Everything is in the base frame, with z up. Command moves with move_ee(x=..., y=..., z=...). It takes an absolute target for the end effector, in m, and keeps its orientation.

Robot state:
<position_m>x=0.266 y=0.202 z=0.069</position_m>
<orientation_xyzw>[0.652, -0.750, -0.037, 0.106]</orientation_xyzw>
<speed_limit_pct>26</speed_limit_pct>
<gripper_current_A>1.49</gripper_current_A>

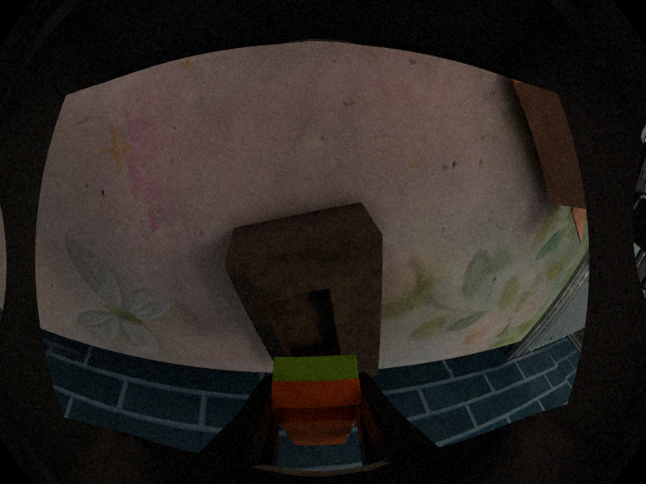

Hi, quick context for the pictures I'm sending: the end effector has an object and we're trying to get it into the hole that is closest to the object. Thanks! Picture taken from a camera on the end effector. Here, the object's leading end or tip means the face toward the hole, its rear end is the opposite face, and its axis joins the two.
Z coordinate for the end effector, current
0.069
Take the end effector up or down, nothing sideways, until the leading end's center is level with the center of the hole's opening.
move_ee(x=0.266, y=0.202, z=0.039)
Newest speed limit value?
26%
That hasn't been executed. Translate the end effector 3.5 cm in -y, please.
move_ee(x=0.266, y=0.167, z=0.069)
